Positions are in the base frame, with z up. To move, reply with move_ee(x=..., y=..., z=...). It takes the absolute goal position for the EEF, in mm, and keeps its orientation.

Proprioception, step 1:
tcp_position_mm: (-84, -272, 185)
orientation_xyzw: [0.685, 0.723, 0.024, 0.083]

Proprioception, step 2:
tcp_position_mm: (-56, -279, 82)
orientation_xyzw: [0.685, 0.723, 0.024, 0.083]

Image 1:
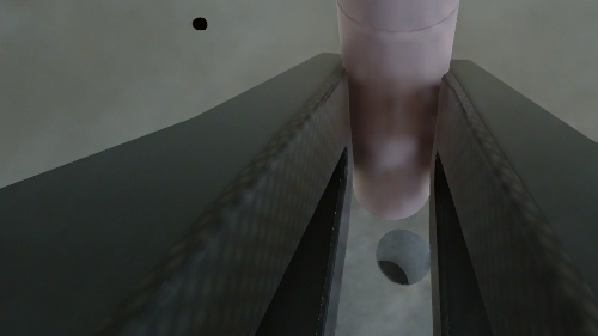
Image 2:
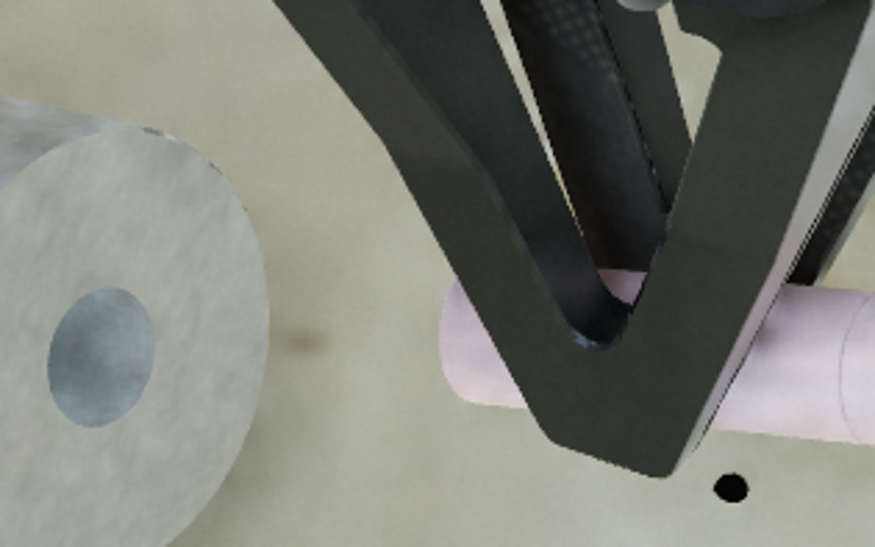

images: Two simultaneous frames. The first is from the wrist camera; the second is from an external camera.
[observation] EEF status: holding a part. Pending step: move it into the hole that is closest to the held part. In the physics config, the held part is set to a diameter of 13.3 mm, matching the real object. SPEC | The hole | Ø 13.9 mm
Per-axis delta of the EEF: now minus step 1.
(28, -7, -103)
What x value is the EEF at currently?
-56 mm
